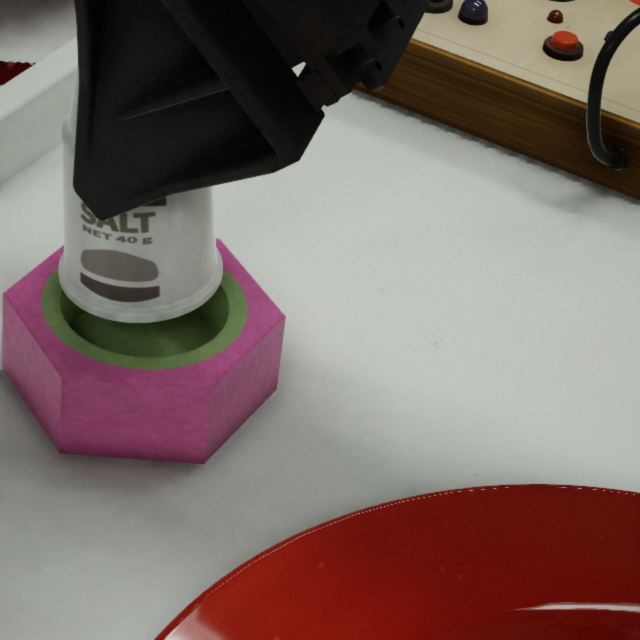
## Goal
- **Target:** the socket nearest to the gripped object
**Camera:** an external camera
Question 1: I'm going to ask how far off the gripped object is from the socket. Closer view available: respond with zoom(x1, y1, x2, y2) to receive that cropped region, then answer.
zoom(0, 140, 300, 440)
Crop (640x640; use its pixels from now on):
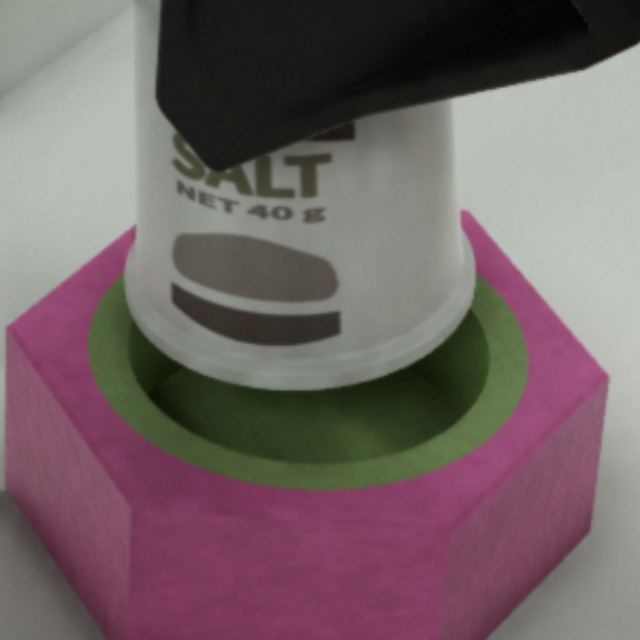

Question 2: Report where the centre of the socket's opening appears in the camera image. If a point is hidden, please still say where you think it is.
[309, 348]

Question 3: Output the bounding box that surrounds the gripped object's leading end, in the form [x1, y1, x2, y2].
[125, 181, 473, 392]

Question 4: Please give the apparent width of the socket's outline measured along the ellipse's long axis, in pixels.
363 px

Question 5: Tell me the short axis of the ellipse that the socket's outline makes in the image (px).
223 px

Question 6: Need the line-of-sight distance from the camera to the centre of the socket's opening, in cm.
52.0 cm

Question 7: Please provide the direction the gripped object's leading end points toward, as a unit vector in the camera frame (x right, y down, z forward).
[-0.03, 0.78, 0.63]

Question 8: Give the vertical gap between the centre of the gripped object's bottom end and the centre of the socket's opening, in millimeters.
4 mm

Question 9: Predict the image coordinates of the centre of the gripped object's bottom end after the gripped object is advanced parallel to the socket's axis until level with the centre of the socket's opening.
[299, 307]

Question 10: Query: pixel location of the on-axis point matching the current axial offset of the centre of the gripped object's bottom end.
[311, 323]

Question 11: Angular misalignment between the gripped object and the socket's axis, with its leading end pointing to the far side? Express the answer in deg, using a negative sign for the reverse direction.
0.6

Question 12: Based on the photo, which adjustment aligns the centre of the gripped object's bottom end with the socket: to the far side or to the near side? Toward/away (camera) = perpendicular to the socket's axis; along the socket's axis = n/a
near side

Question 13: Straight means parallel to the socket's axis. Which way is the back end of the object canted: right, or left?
It's canted left.
